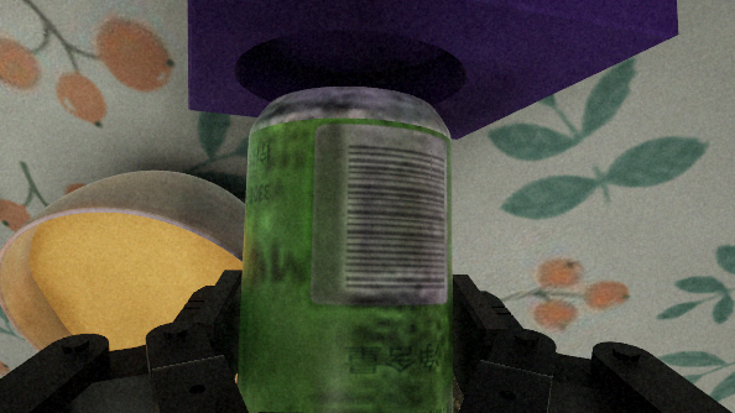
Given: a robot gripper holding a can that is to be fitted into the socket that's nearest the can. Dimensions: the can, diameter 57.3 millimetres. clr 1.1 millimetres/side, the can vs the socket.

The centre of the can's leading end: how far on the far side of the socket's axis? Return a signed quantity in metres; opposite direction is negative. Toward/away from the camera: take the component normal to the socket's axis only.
0.015
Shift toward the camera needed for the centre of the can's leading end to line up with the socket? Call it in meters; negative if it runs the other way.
0.015
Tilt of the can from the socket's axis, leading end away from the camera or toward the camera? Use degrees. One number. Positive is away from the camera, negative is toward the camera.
0
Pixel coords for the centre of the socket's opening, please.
(349, 82)
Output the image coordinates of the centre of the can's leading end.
(350, 115)
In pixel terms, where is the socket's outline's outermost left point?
(236, 78)
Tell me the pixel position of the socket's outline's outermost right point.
(463, 85)
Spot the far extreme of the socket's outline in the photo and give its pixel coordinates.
(349, 115)
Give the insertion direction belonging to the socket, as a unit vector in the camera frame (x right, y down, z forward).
[0.03, -0.99, 0.13]
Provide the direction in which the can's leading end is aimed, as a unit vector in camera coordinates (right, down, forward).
[0.02, -0.99, 0.13]
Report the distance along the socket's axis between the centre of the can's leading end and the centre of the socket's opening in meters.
0.004 m
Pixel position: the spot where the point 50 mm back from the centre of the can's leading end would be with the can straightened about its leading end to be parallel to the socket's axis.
(345, 290)
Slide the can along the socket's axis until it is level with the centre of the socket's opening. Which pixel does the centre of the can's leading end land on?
(350, 100)
